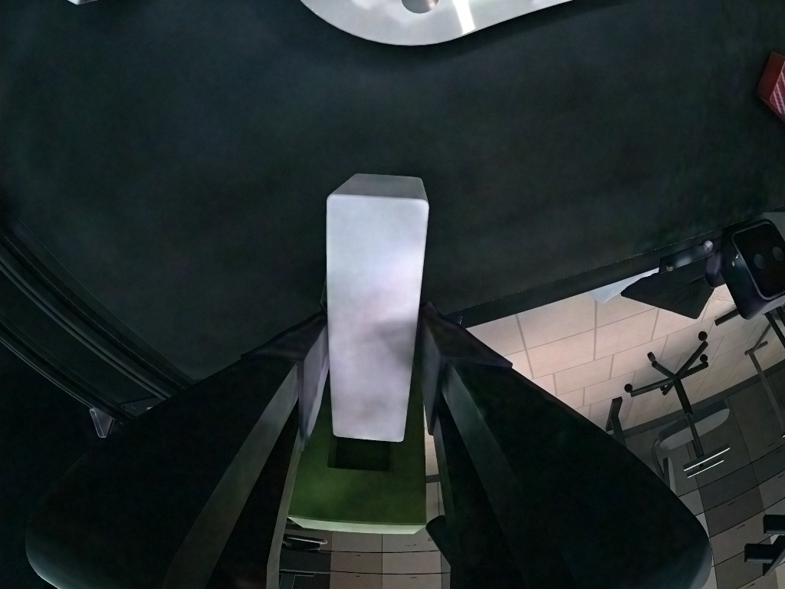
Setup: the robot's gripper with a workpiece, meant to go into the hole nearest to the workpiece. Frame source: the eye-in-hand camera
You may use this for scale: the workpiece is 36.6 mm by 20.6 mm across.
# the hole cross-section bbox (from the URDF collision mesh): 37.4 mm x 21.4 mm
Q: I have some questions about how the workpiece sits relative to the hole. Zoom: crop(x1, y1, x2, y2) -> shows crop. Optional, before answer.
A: crop(140, 20, 590, 470)
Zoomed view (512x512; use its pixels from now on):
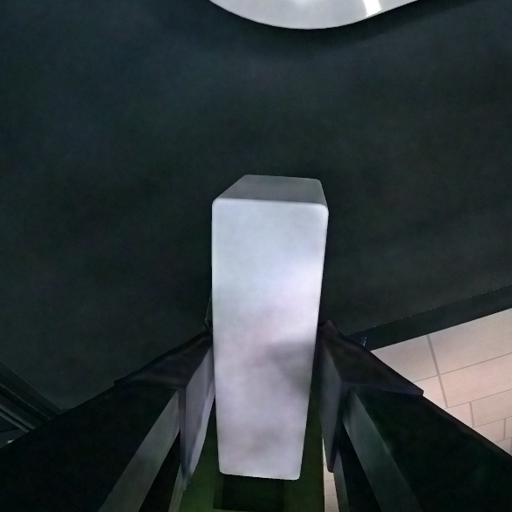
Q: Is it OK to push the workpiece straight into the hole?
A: Not yet. Tilt the workpiece's back end 21 degrees towards the camera, pivoting on its leading end. Turn it 3 degrees counterclockwise, as seen from its back end. Move the workpiece 3 mm left and 3 mm towards the camera. Then slide it straight in.
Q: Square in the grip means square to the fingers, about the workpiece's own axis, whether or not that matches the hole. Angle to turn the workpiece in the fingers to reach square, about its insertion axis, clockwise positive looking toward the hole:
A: -4°
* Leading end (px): (264, 431)
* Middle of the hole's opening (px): (253, 452)
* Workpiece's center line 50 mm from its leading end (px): (272, 265)
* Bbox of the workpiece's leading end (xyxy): [219, 390, 301, 481]
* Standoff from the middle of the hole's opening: 8 mm
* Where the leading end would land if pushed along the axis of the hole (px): (264, 443)
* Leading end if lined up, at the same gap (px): (253, 441)
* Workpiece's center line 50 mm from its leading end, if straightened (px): (271, 313)
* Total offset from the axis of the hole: 5 mm
